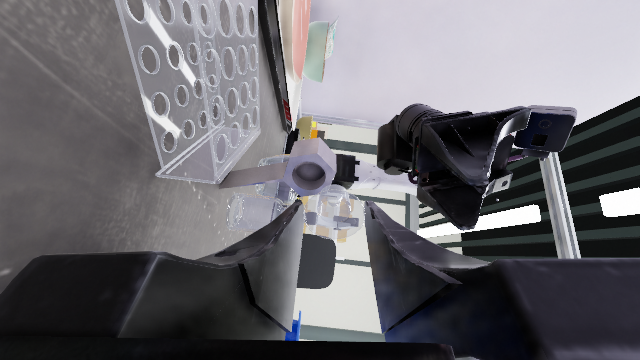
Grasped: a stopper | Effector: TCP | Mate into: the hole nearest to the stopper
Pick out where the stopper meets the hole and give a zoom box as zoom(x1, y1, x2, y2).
zoom(250, 130, 400, 280)
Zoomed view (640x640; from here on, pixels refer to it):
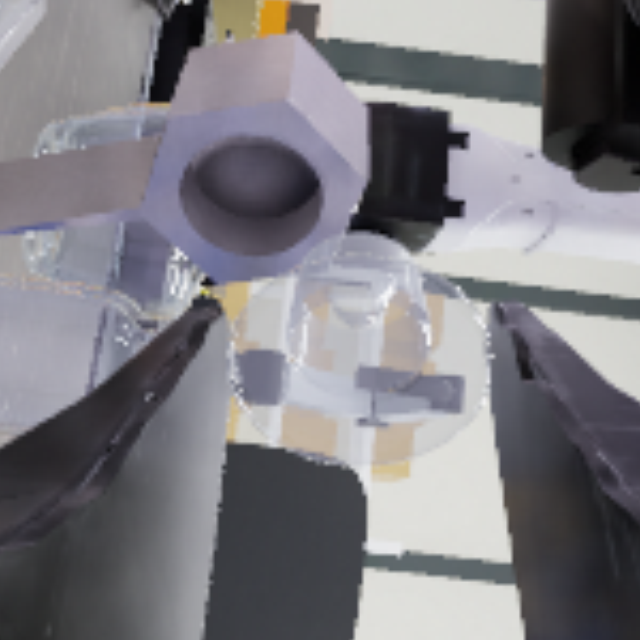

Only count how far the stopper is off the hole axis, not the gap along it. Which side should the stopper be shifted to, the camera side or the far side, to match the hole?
The far side, 6.2 mm.

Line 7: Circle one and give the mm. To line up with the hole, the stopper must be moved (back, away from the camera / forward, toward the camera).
Back, away from the camera, 6.2 mm

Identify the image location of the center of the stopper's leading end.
(358, 282)

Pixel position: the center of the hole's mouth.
(250, 198)

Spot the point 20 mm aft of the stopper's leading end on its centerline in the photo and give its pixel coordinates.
(359, 365)

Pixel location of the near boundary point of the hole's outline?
(254, 134)

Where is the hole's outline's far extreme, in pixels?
(247, 256)

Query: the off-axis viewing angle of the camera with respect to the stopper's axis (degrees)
37.4°

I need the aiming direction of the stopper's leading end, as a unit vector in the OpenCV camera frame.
[0.04, -0.55, 0.83]

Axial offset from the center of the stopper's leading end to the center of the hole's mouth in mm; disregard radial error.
32.2 mm

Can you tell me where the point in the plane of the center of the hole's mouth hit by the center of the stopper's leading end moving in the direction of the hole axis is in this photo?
(358, 179)
